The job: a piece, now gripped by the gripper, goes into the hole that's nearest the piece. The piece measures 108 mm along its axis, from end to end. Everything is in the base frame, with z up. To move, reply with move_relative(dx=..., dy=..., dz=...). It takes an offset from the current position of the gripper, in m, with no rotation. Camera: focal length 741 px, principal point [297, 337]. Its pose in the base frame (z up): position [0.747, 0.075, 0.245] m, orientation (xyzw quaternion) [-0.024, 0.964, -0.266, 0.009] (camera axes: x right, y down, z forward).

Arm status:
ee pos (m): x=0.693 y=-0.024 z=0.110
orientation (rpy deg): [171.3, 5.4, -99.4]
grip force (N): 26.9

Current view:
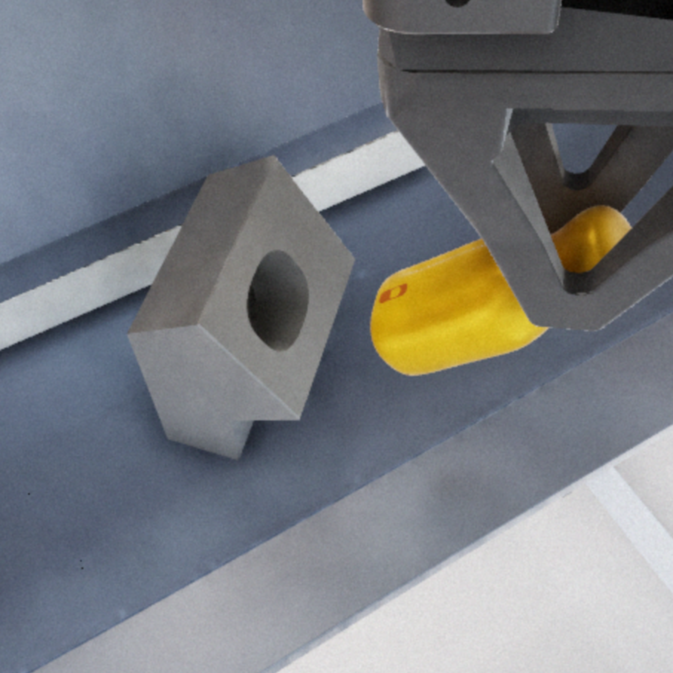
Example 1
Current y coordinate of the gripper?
-0.024
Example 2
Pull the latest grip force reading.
26.9 N
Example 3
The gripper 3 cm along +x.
move_relative(dx=0.030, dy=0.000, dz=0.000)
